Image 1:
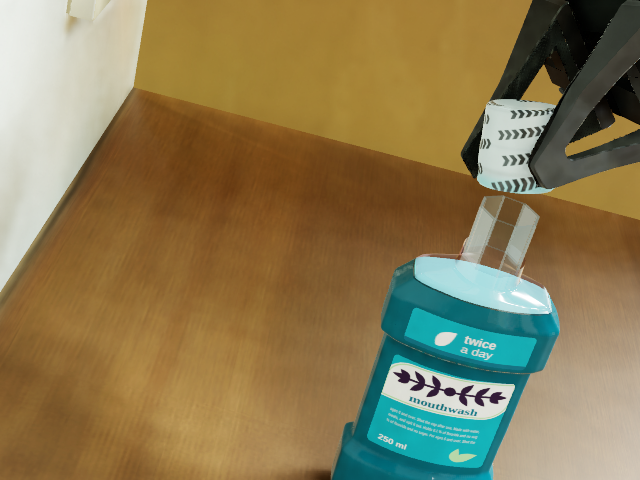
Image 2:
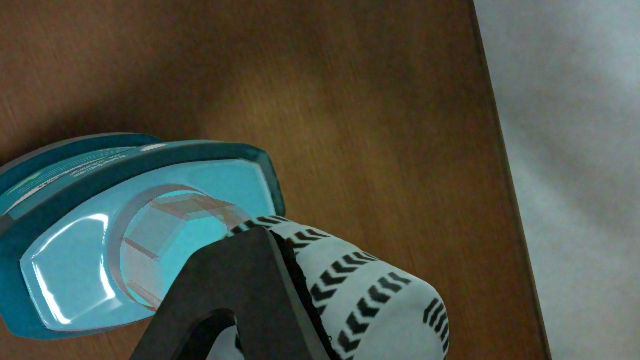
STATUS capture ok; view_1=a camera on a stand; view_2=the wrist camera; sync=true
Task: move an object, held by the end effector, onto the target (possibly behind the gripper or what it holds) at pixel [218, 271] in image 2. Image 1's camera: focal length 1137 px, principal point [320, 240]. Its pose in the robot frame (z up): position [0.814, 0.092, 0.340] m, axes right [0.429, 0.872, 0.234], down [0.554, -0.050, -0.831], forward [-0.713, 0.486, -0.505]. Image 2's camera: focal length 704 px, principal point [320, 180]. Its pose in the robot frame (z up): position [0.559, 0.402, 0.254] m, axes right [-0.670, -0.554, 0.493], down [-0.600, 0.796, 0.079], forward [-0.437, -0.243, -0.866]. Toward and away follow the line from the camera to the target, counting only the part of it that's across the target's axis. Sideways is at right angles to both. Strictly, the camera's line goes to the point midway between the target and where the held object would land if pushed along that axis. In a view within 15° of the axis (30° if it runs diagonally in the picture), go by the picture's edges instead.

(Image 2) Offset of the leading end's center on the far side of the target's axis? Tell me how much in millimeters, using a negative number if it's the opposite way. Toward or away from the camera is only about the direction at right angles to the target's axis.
3.5

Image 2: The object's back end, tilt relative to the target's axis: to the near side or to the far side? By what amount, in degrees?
Far side, 18 degrees

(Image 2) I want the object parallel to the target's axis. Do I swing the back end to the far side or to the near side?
Near side

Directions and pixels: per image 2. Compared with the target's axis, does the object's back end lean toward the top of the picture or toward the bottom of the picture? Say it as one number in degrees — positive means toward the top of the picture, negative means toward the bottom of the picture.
-1

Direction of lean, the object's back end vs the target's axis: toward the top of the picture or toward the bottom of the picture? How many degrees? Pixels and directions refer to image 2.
Down, 1 degree

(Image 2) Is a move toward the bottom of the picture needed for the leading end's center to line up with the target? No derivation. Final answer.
No

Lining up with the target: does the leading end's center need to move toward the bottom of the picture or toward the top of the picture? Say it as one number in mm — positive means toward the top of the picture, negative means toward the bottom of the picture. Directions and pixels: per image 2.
1.7
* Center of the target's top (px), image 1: [510, 211]
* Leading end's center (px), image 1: [515, 185]
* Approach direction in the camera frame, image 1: [-0.23, 0.83, 0.51]
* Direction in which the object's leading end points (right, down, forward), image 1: [-0.06, 0.96, 0.27]
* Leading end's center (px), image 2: [250, 299]
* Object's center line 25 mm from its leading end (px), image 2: [349, 355]
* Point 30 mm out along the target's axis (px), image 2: [288, 308]
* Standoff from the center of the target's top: 10.5 mm
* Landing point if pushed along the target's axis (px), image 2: [228, 287]
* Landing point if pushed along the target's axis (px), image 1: [507, 206]

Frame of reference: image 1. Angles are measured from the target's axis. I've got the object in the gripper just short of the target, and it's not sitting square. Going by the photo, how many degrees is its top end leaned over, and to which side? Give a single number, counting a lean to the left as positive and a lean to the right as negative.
14°

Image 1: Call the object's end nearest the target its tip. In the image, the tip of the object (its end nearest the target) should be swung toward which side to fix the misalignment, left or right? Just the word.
left
